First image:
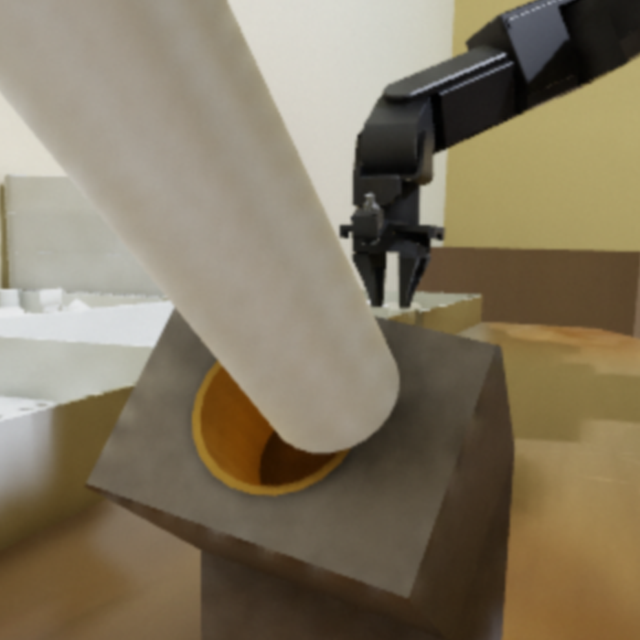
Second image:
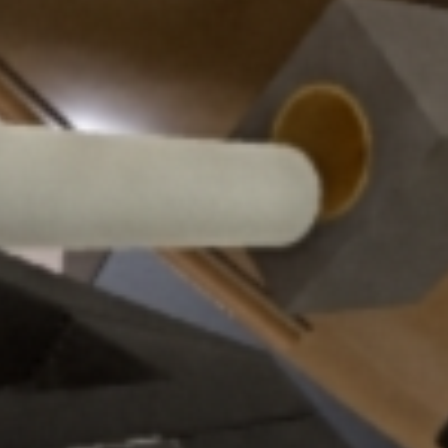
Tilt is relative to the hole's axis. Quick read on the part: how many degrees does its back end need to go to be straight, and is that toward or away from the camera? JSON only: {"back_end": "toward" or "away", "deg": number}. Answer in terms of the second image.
{"back_end": "away", "deg": 7}

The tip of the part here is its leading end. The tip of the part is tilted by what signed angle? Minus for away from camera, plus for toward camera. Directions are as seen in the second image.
-7°

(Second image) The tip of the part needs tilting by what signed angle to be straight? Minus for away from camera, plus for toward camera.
+7°

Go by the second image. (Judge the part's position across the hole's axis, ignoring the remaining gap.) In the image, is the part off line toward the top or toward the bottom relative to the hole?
Toward the bottom

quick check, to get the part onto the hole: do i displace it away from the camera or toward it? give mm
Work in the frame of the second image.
toward the camera, 4.3 mm

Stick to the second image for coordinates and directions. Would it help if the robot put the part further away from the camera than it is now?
No

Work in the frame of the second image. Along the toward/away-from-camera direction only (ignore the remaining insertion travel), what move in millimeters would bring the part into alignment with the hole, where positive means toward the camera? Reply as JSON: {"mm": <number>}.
{"mm": 4.3}
